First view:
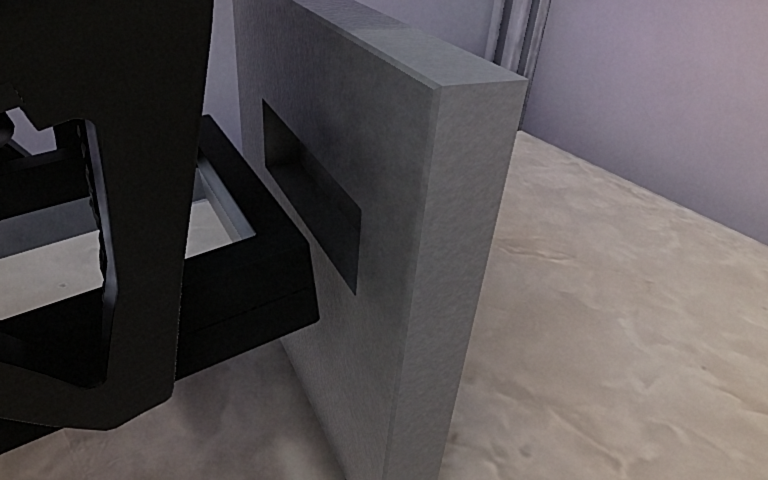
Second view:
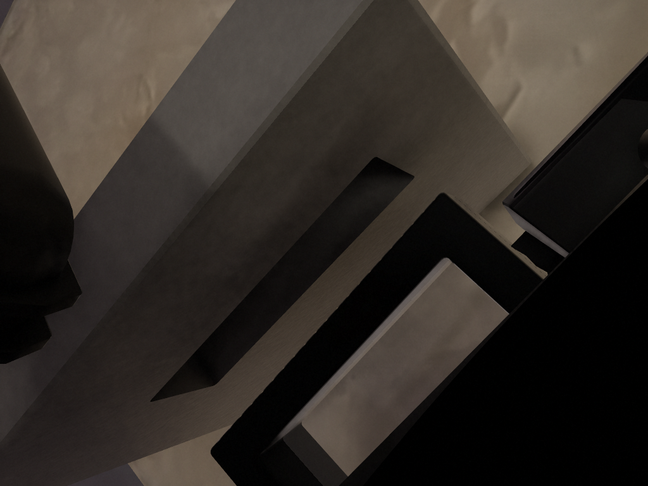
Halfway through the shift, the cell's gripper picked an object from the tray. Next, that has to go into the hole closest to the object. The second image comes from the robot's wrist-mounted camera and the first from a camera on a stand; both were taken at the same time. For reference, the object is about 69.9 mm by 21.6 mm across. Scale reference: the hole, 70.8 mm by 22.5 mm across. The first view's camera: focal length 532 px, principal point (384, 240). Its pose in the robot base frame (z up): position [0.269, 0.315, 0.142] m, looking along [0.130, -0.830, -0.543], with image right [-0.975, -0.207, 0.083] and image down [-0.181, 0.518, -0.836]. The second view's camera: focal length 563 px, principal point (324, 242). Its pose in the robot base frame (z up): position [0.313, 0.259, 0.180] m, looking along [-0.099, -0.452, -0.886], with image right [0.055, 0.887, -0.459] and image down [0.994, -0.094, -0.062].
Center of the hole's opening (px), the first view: (302, 183)
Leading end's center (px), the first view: (258, 202)
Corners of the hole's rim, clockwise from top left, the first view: (262, 97), (361, 209), (355, 297), (264, 166)
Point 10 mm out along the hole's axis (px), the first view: (264, 188)
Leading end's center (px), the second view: (334, 323)
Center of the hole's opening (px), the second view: (281, 290)
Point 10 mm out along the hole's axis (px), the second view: (309, 326)
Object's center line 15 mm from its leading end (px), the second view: (387, 377)
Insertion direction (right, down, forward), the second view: [-0.60, -0.72, 0.36]
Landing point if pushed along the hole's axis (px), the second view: (297, 277)
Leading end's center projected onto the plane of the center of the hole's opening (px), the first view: (307, 195)
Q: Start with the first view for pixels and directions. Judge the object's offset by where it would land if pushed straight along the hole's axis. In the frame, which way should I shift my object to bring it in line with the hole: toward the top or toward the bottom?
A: top
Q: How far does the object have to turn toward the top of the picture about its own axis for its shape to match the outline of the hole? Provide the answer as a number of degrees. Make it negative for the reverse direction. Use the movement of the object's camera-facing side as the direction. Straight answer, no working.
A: 1
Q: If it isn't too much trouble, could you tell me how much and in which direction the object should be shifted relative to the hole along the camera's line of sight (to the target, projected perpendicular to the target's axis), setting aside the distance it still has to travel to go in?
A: 2.9 mm away from the camera
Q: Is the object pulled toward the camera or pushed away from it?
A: pulled
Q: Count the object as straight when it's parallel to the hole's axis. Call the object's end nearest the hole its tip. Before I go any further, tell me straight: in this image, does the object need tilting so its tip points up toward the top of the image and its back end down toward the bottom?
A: No
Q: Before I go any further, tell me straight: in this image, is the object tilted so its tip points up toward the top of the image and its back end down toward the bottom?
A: Yes
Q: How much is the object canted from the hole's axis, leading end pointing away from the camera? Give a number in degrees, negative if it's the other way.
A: -1
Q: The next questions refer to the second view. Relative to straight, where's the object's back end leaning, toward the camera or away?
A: It's leaning away from the camera.
